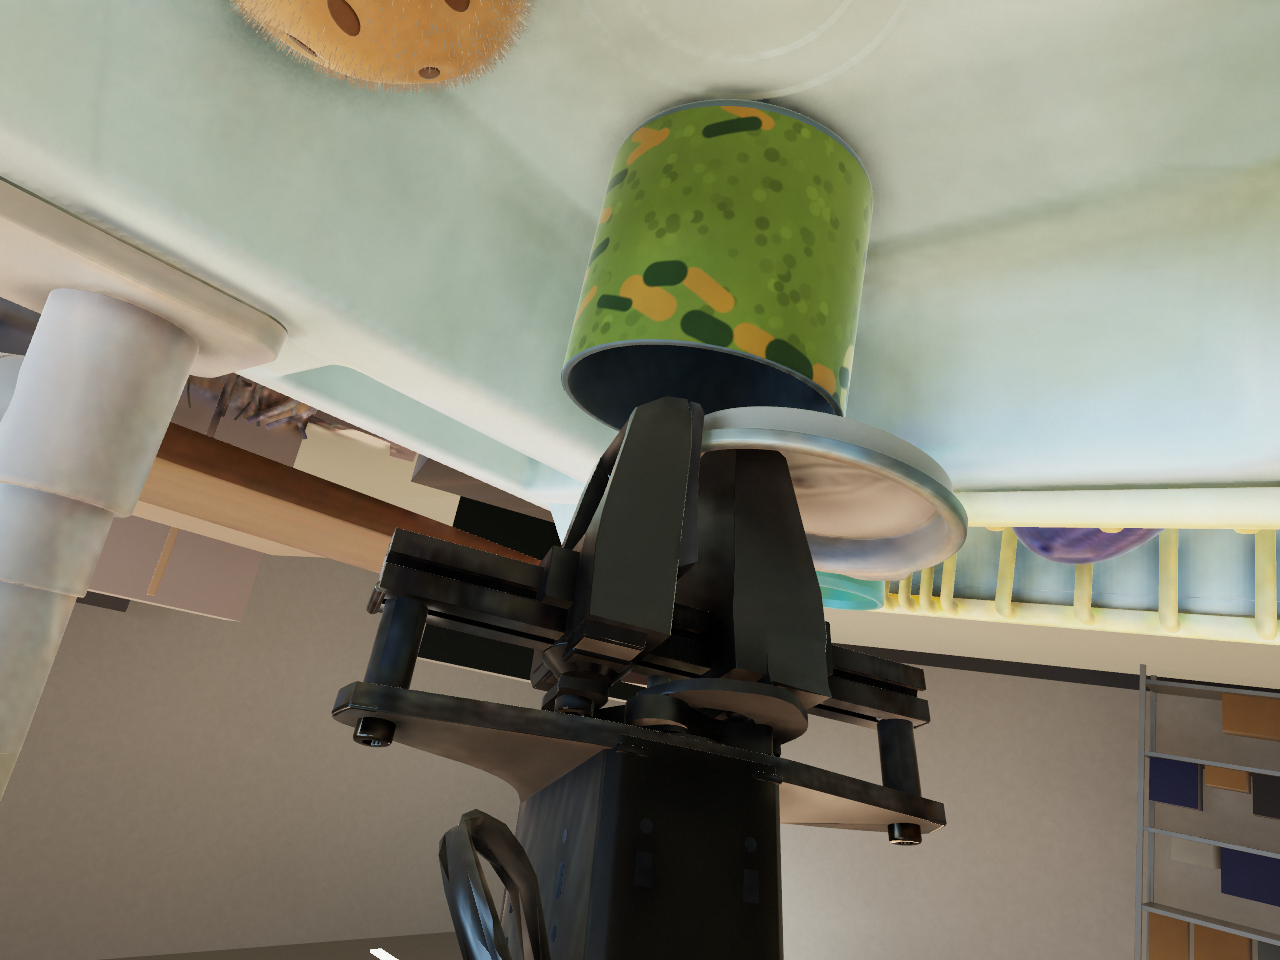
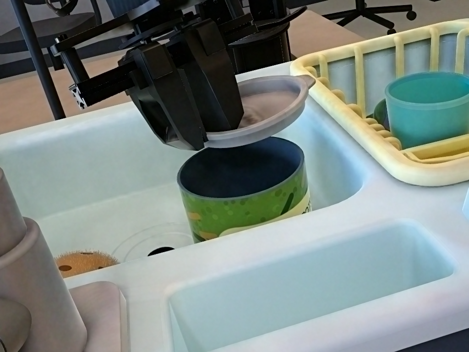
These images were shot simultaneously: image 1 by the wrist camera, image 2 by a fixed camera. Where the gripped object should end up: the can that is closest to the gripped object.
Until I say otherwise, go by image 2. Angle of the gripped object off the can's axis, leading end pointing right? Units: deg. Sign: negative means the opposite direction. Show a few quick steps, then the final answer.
Leading end at x=249, y=118
10 mm back along its center line: x=244, y=101
If it were straight, that would be at x=246, y=100
The difference has a component of 2.3 px left
At about 1.97 px/mm, that's 2.3 / 1.97 = 1.2 mm
Its back end leans asin(1.2 / 10) = 7° that way, so its leading end points right
Final answer: 7
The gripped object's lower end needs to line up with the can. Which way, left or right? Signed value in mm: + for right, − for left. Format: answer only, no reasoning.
-9.3
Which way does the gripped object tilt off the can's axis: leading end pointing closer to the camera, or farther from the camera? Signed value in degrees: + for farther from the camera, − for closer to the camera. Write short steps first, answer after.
Leading end at x=249, y=118
10 mm back along its center line: x=244, y=101
If it were straight, that would be at x=246, y=100
The difference has a component of 0.1 px closer to the camera
At about 0.71 px/mm, that's 0.1 / 0.71 = 0.1 mm
Its back end leans asin(0.1 / 10) = 1° that way, so its leading end points farther from the camera
Final answer: 1
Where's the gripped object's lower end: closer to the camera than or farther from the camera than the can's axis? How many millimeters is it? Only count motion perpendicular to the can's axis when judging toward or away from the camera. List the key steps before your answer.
Image 2: leading end at x=249, y=118, can at x=239, y=164
Image 1: leading end at x=808, y=477, can at x=699, y=409
Let g be the gap along the axis, d the offset away from image 2's camera, and s the offset to the right in image 2
s ≈ 9.3 mm
In image 2 it looks 22.0 mm out along the axis: 0.89 g + 0.46 d - 0.01 s = 22.0
In image 1 it looks 25.3 mm across the axis (right is positive): 0.86 d + 0.51 s = 25.3
Solving: g = 12.5 mm, d = 23.9 mm
Final answer: Farther, 23.9 mm
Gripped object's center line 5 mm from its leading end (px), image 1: x=803, y=499
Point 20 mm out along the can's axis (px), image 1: x=683, y=494
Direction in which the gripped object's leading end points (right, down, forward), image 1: [0.26, -0.89, 0.37]
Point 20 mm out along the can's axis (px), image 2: x=232, y=127
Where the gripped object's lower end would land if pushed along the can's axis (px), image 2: x=253, y=140
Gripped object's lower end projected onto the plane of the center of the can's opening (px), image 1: x=815, y=423
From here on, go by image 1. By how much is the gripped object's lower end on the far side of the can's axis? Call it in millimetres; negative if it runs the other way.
-2.3
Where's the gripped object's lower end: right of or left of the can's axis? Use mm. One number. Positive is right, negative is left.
25.5
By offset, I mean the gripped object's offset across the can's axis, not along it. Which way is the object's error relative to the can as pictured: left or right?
Right
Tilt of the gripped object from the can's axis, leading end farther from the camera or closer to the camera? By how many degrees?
Farther, 6°
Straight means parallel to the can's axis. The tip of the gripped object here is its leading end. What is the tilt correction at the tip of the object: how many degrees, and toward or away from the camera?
6° toward the camera
